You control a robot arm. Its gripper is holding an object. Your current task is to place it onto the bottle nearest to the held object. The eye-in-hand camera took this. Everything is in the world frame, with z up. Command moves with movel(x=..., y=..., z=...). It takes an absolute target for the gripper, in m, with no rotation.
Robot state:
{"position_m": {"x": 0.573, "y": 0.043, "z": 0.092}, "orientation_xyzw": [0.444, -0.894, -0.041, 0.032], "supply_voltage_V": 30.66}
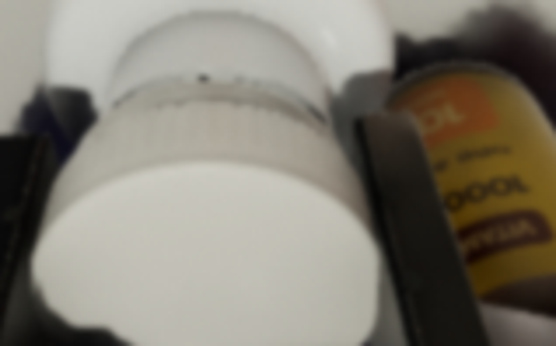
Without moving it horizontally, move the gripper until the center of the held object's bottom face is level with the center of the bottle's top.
movel(x=0.573, y=0.043, z=0.091)
